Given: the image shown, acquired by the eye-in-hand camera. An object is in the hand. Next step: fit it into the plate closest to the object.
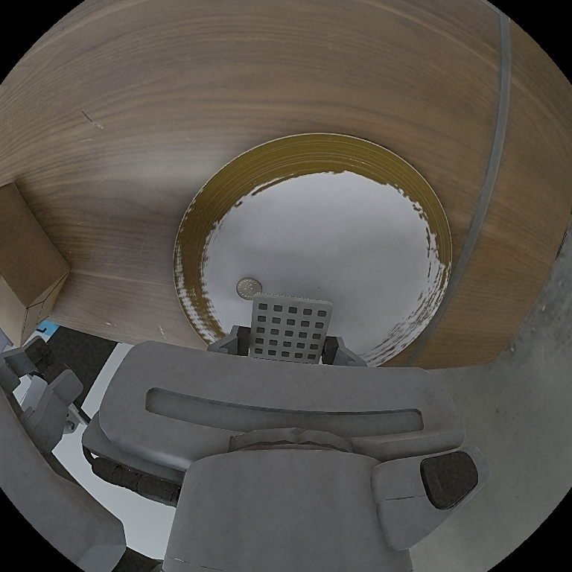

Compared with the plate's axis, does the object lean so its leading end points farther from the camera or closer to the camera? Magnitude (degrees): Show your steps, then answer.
If it were straight, the object would be seen about 45° from end-on
It's seen about 35° from end-on
Its tail end leans 45 - 35 = 10° closer to the camera, so its leading end points farther from the camera
Answer: Farther, 10°

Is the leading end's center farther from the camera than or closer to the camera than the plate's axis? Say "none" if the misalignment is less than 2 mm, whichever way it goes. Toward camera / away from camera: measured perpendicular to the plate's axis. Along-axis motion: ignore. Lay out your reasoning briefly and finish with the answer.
Leading end at (286, 340), plate at (320, 295)
Gap along the axis ≈ 32.2 mm
Pushed straight in, it lands at (286, 315)
Its miss has a component of 16.9 px farther from the camera
Scale that way ≈ 0.9 px/mm
Offset = 16.9 / 0.9 = 18.8 mm
Answer: Farther

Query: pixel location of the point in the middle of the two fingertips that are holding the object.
(286, 337)

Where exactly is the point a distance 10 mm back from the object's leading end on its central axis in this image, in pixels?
(286, 347)

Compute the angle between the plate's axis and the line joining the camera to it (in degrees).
35°

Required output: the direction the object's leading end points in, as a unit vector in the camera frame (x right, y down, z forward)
[0.00, -0.38, 0.92]

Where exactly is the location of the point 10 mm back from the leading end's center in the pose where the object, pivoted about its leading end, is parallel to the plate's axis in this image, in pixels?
(286, 349)

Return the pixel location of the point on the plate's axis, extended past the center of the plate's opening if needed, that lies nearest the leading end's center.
(325, 318)
